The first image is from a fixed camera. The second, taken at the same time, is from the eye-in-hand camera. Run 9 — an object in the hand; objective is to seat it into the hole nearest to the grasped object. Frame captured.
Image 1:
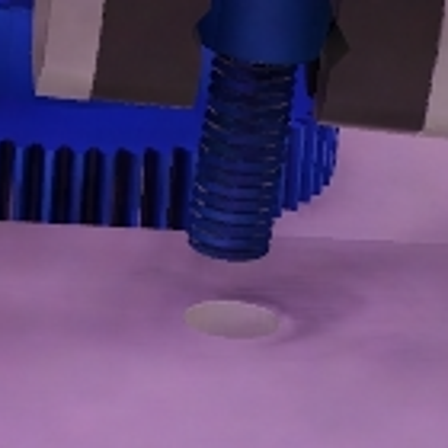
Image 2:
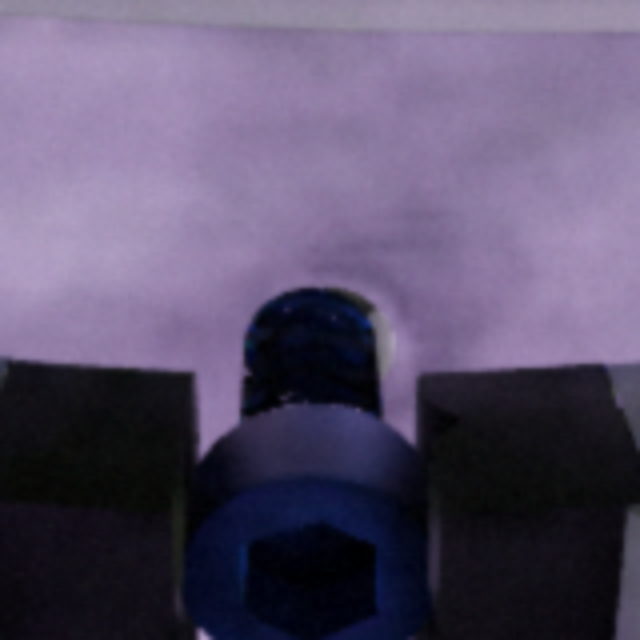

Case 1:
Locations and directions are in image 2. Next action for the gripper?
Tilt the object's rear end 3° left, pivoting on its leading end. Move the object 1.1 mm right and 3.4 mm away from the camera. Then push it straight in.
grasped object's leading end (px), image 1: (227, 244)
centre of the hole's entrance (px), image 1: (232, 318)
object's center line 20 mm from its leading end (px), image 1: (255, 46)
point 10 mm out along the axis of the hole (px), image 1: (240, 220)
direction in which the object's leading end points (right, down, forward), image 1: [-0.15, 0.88, 0.44]
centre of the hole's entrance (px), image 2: (325, 347)
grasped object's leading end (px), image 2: (310, 340)
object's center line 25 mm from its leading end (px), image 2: (307, 557)
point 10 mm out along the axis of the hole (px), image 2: (317, 415)
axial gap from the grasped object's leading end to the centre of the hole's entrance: 6.1 mm
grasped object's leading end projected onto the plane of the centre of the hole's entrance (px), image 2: (315, 301)
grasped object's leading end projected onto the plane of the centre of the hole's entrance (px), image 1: (222, 304)

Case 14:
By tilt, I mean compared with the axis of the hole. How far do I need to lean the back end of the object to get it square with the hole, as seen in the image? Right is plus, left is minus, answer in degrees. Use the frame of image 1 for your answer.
-3°

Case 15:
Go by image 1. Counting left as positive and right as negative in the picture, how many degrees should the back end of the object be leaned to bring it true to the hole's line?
3°
